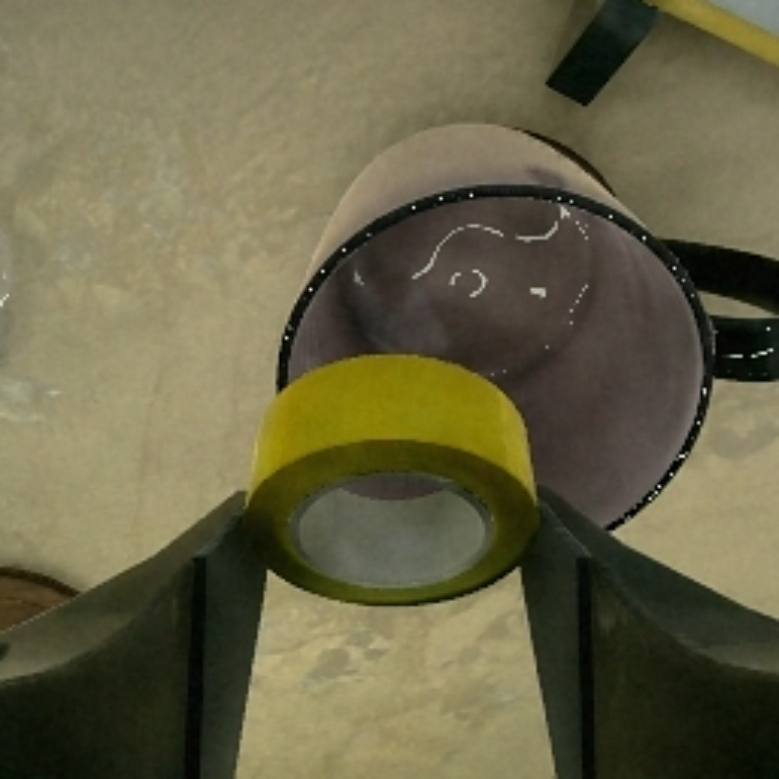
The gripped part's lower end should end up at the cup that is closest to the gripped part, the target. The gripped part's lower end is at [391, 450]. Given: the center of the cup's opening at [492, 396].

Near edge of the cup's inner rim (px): [480, 195]
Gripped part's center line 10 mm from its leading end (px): [391, 496]
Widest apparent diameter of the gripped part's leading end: 269 px
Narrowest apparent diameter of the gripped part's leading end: 172 px
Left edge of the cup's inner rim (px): [291, 414]
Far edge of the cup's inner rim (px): [502, 555]
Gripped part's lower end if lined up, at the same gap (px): [507, 469]
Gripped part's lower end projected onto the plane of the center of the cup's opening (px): [393, 379]

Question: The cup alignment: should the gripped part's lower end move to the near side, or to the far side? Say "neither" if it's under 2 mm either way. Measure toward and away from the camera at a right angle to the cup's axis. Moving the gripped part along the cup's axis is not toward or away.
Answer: Far side

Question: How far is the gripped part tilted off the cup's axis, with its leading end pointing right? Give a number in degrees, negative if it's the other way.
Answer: +1.4

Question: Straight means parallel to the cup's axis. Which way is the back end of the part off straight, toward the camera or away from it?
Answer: Away from the camera, by 17.4°.
